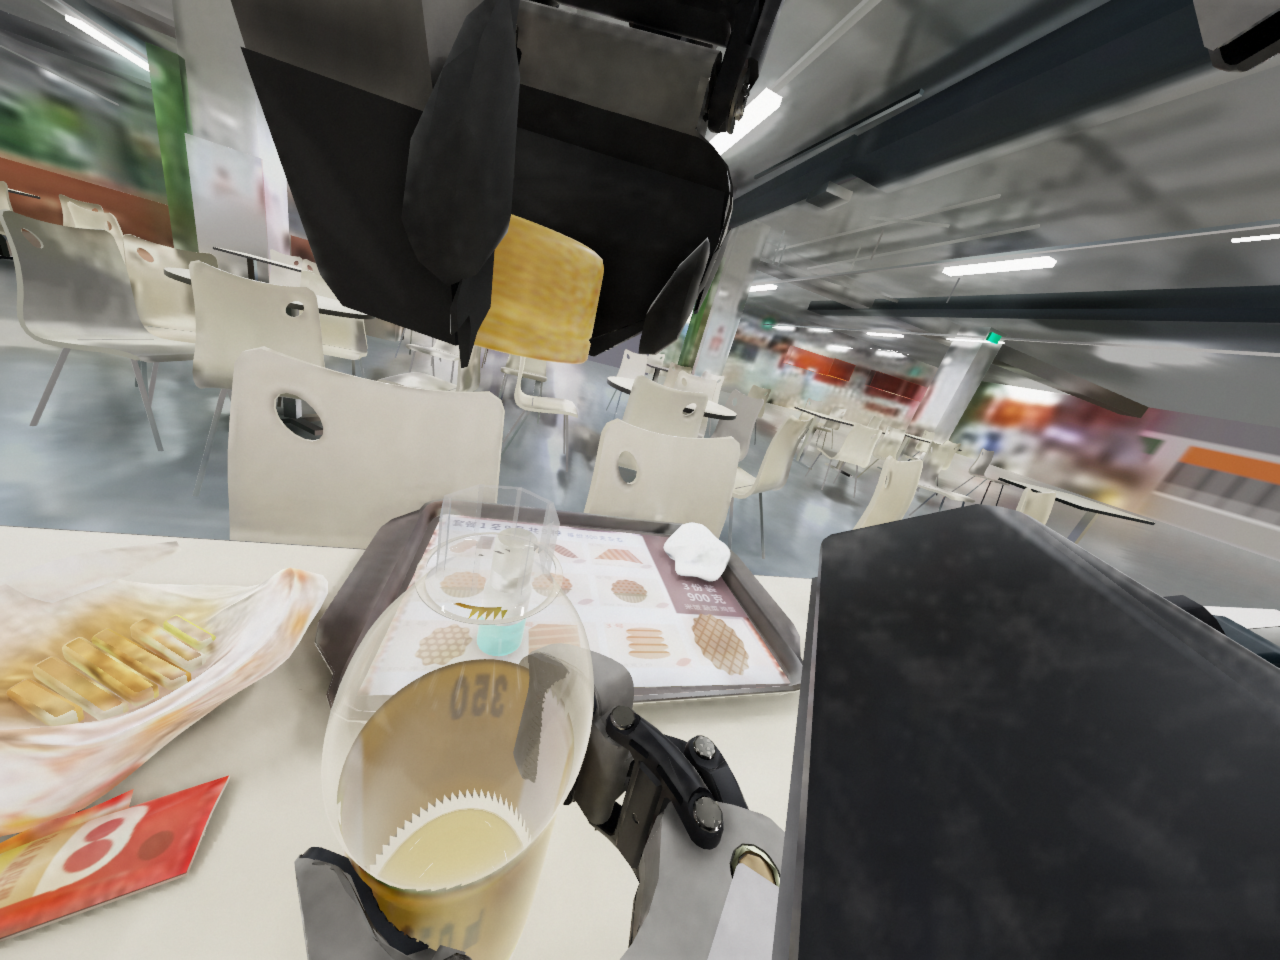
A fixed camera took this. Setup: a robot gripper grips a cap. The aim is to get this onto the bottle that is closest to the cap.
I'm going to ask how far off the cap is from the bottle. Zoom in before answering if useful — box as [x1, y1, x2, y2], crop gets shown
[300, 190, 760, 650]
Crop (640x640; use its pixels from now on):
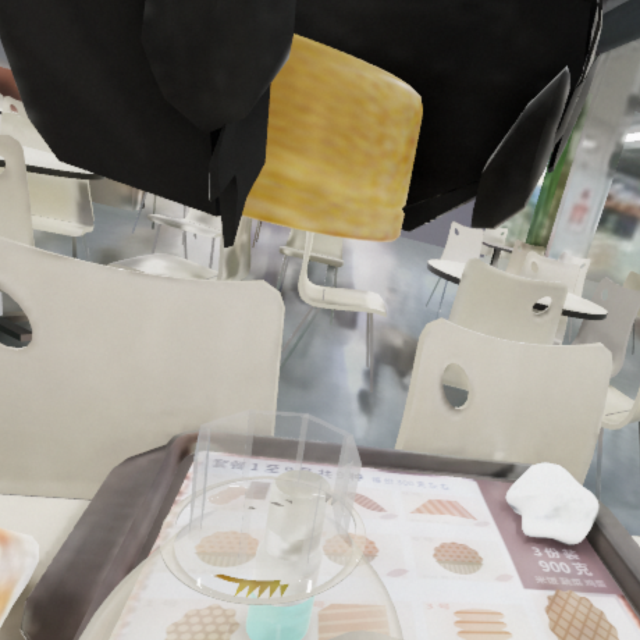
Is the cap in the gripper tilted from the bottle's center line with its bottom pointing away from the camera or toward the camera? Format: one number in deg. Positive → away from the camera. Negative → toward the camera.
1
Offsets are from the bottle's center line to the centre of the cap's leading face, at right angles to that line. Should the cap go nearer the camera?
Yes
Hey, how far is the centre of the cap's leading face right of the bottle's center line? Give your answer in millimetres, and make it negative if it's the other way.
-3.8
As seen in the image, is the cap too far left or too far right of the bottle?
Too far left
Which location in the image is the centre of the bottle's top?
(282, 444)
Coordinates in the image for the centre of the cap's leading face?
(285, 209)
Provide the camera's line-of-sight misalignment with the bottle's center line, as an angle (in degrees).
61
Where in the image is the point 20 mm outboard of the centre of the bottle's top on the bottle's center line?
(302, 314)
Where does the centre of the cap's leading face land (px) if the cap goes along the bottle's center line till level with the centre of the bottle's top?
(256, 434)
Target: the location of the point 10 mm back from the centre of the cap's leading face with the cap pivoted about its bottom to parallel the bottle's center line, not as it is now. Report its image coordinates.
(296, 123)
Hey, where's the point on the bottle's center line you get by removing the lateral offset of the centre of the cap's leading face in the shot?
(316, 219)
